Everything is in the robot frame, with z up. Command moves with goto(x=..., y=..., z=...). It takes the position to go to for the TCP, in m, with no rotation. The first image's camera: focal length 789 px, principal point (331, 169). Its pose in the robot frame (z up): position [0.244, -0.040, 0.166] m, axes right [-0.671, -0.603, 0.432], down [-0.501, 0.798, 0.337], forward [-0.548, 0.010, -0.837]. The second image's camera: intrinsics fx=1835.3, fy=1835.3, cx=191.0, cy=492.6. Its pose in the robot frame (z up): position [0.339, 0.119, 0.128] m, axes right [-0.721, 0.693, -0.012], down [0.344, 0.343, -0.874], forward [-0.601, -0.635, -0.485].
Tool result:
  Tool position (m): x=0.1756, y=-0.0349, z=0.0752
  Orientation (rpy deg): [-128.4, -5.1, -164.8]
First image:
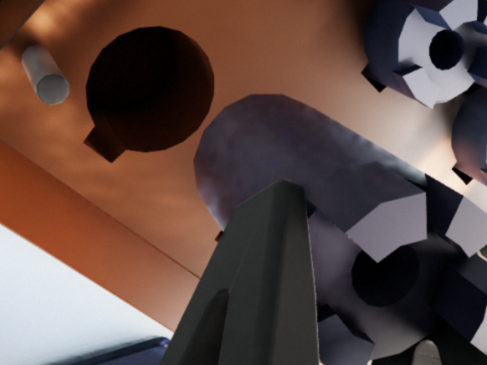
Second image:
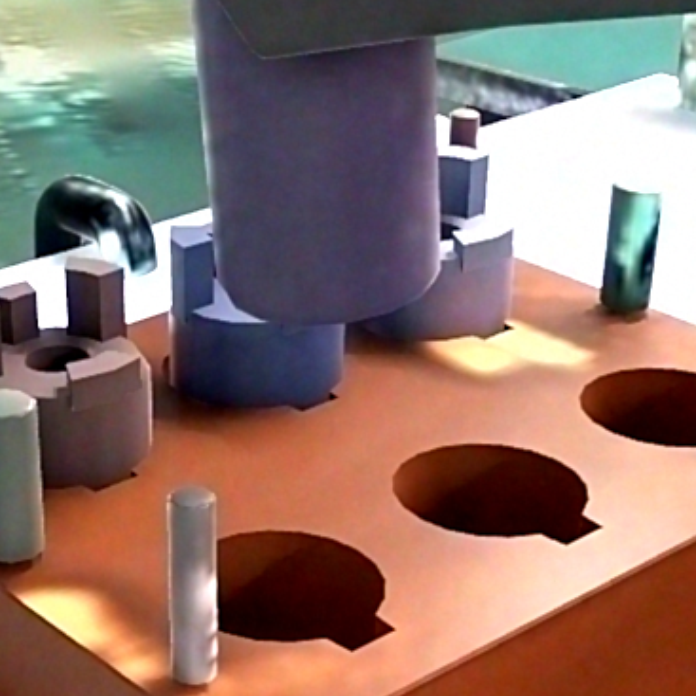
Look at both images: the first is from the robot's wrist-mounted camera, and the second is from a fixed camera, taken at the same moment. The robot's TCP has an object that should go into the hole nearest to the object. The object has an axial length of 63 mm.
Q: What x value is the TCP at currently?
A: 0.1756

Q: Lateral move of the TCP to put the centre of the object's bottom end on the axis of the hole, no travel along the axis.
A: goto(x=0.1881, y=-0.0292, z=0.0752)

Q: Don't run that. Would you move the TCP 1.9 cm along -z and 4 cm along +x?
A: goto(x=0.2156, y=-0.0349, z=0.0562)
